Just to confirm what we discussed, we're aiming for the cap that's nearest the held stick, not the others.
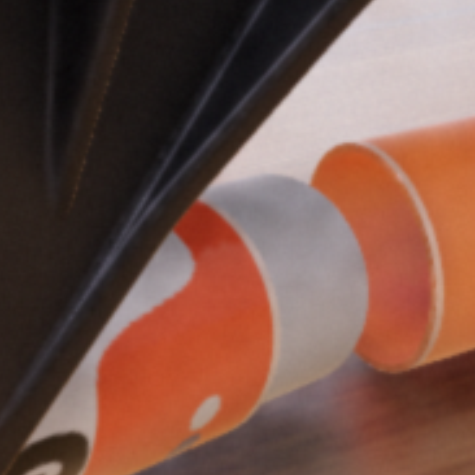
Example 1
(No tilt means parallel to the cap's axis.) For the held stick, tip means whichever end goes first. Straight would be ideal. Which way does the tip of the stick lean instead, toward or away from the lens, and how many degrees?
Away from the lens, 24.7°
